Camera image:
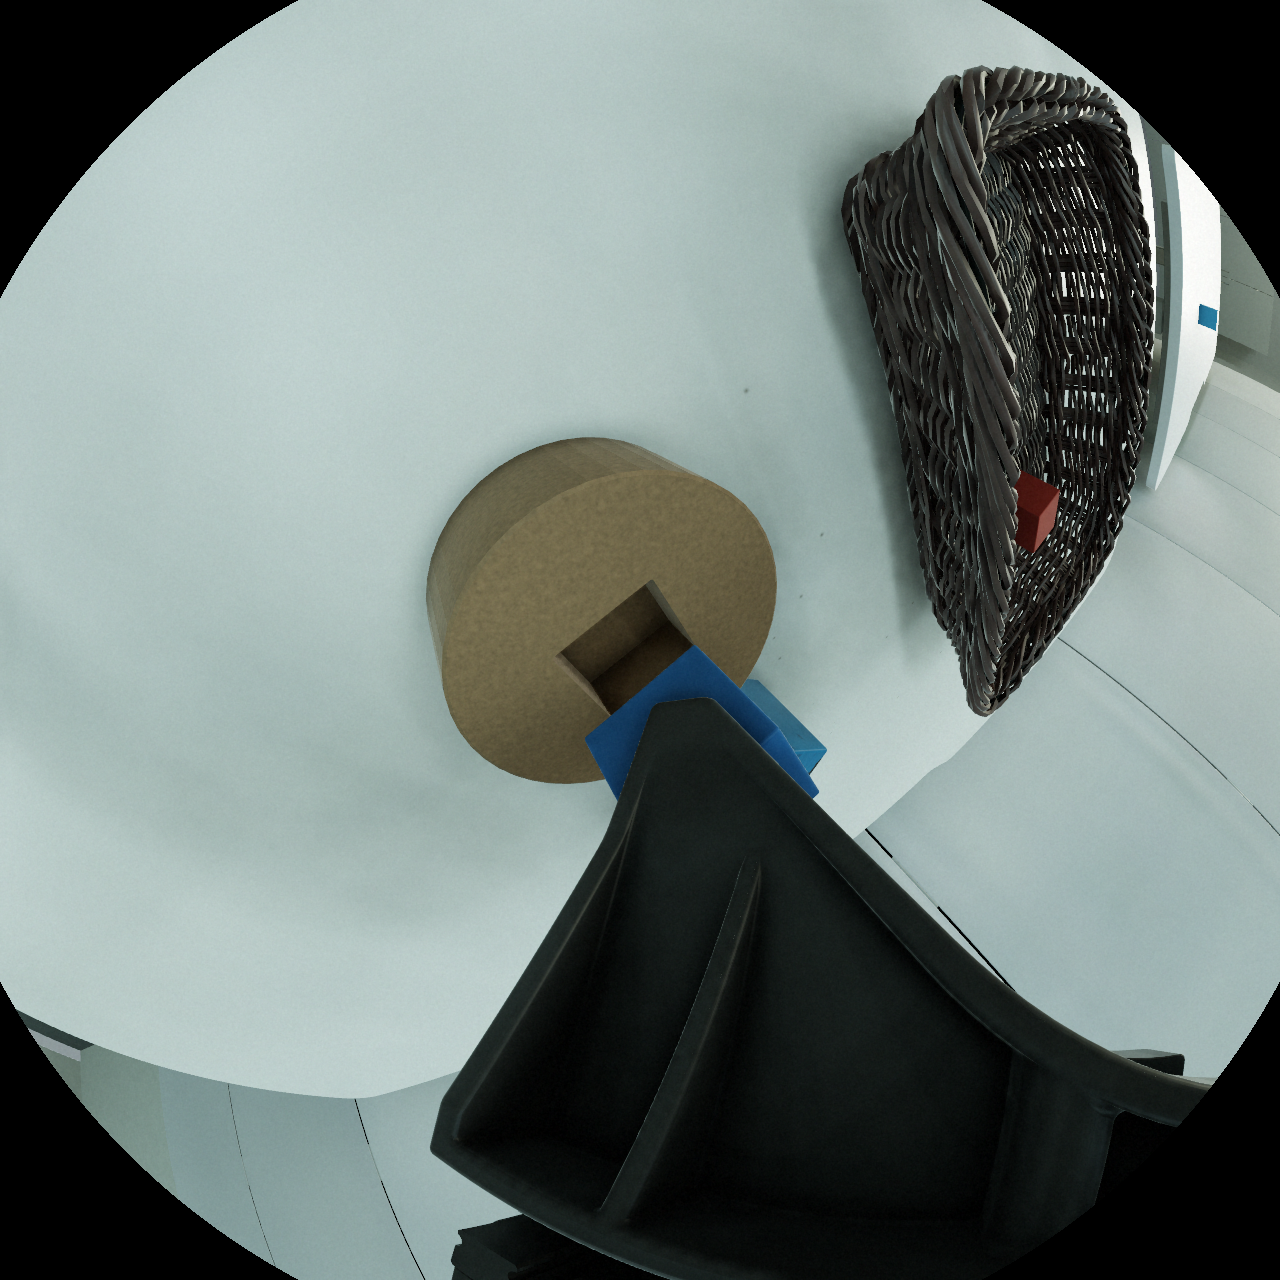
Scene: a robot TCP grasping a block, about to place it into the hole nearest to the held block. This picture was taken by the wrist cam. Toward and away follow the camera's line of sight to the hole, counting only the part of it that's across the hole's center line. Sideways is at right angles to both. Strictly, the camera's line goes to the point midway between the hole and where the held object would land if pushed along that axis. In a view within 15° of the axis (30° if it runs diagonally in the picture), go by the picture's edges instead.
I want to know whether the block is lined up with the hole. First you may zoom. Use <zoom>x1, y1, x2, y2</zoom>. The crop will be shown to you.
<zoom>460, 490, 780, 810</zoom>
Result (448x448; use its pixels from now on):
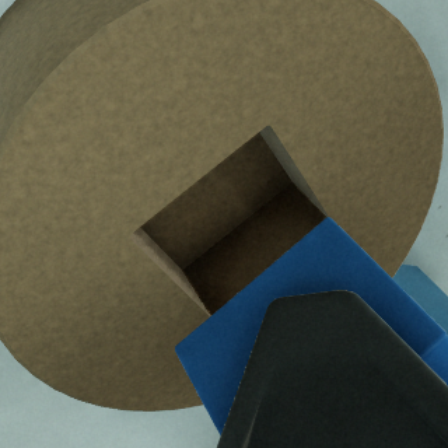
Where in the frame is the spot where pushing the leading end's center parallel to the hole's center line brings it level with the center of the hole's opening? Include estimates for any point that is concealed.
[225, 236]
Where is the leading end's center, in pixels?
[296, 330]
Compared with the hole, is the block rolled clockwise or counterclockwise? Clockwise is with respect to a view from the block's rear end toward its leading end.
Counterclockwise
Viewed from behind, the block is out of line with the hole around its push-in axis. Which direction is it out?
Counterclockwise
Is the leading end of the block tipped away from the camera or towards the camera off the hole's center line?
Away
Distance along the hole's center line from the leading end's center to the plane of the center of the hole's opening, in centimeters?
2.65 cm
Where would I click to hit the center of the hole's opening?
[239, 230]
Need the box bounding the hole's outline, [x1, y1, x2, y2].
[128, 123, 334, 320]
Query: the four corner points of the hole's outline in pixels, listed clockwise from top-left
[128, 236], [269, 123], [334, 225], [214, 320]
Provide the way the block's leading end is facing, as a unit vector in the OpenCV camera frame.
[-0.41, -0.47, 0.78]
